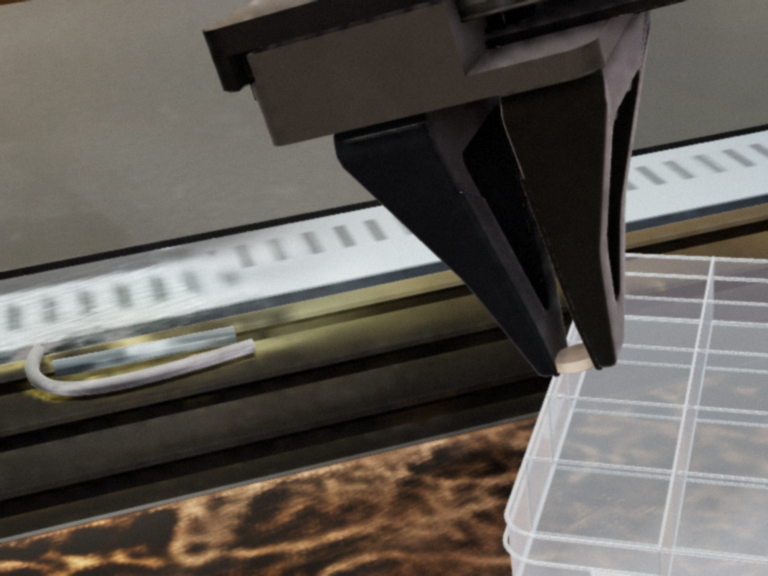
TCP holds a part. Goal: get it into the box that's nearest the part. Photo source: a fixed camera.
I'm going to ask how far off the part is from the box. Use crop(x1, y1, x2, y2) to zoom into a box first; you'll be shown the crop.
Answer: crop(348, 156, 768, 576)
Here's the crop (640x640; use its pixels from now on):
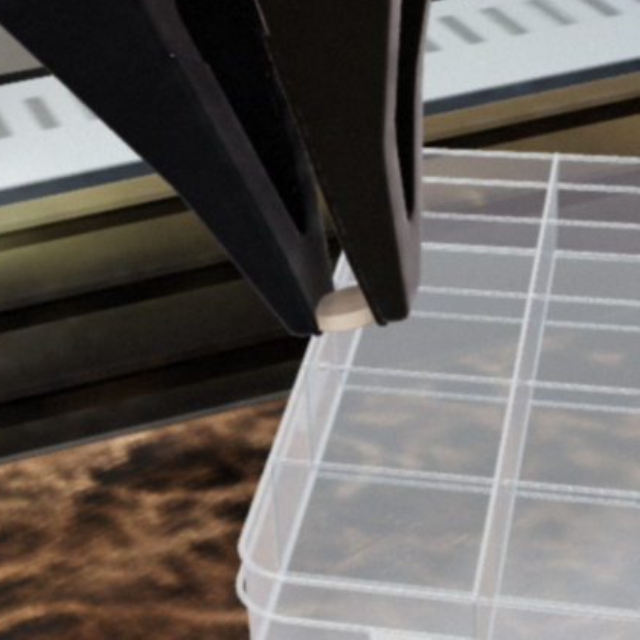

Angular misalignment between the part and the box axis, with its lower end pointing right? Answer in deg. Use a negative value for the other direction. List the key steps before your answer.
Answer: Lower end at (354, 322)
10 mm back along its center line: (337, 261)
If it were straight, that would be at (352, 265)
The difference has a component of 15.5 px left
At about 6.72 px/mm, that's 15.5 / 6.72 = 2.3 mm
Its top leans asin(2.3 / 10) = 13° that way, so its lower end points right
=> 13

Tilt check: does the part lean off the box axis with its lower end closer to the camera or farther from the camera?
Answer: Closer

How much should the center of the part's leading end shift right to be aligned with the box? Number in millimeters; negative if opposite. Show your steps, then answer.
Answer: Lower end at (354, 322), box at (419, 330)
Gap along the axis ≈ 2.2 mm
Pushed straight in, it lands at (354, 334)
Its miss has a component of 64.6 px left
Scale that way ≈ 6.65 px/mm
Offset = 64.6 / 6.65 = 9.7 mm
=> 9.7
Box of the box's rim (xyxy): [307, 285, 527, 379]
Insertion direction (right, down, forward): [0.10, 0.89, 0.45]
